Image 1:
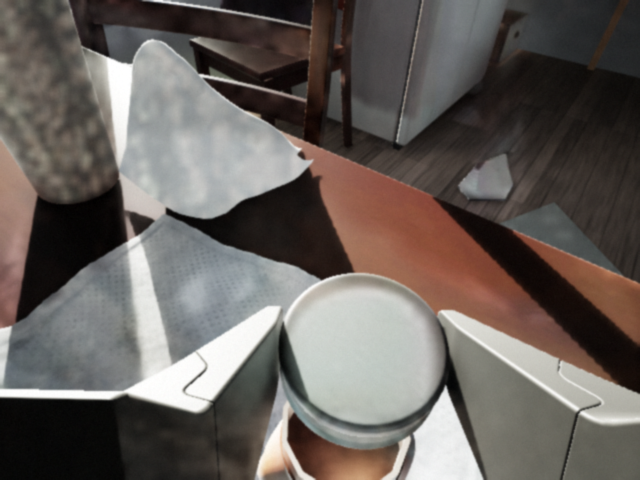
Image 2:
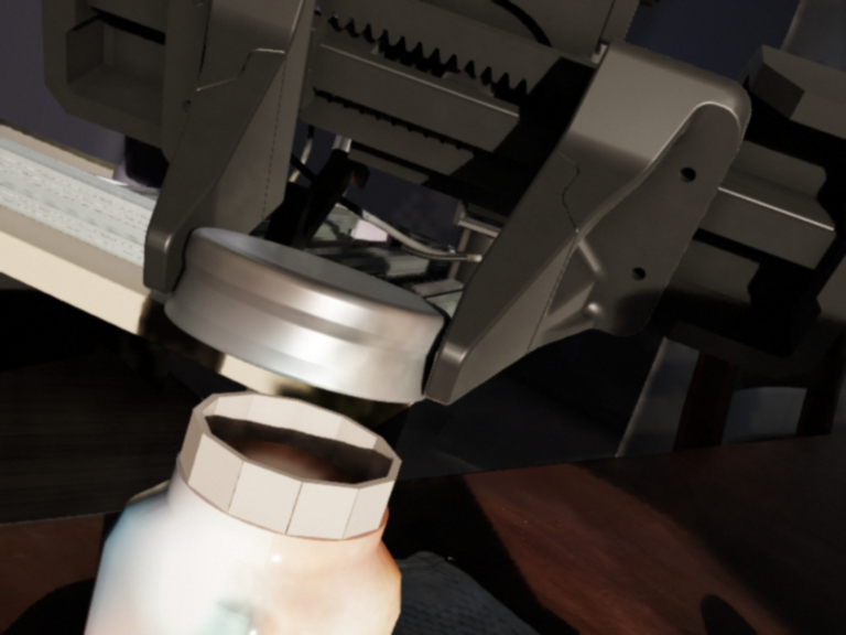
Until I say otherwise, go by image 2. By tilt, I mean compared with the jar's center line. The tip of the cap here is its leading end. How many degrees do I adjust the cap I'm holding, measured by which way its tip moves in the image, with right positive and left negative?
2°

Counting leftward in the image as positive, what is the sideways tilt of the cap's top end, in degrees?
-2°

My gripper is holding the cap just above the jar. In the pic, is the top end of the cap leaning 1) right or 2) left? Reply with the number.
1

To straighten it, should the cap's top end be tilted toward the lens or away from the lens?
Toward the lens, 5 degrees.

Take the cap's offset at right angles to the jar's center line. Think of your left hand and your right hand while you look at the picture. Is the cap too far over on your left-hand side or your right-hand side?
It's too far over on the left-hand side.

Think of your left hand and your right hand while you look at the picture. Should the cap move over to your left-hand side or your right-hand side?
It should move over to the right-hand side.

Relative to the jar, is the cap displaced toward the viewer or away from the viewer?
Toward the viewer

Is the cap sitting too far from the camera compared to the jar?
No
